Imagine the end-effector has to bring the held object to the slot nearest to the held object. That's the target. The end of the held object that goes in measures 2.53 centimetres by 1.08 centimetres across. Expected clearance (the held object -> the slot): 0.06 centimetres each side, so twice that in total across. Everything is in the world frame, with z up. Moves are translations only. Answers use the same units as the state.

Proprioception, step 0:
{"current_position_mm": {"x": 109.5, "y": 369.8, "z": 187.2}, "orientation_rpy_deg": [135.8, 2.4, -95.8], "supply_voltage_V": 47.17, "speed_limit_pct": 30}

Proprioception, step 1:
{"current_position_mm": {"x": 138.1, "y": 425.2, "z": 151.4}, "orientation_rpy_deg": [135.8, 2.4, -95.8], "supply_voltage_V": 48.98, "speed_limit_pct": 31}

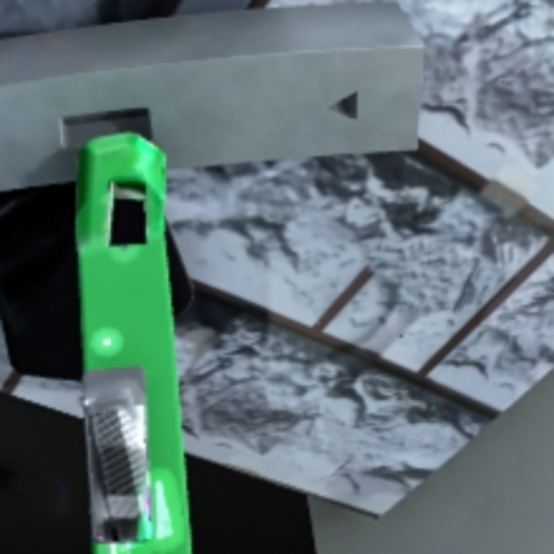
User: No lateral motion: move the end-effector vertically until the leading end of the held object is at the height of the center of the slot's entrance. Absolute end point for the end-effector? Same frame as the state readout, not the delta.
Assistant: {"x": 138.1, "y": 425.2, "z": 148.8}
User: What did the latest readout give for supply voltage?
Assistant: 48.98 V
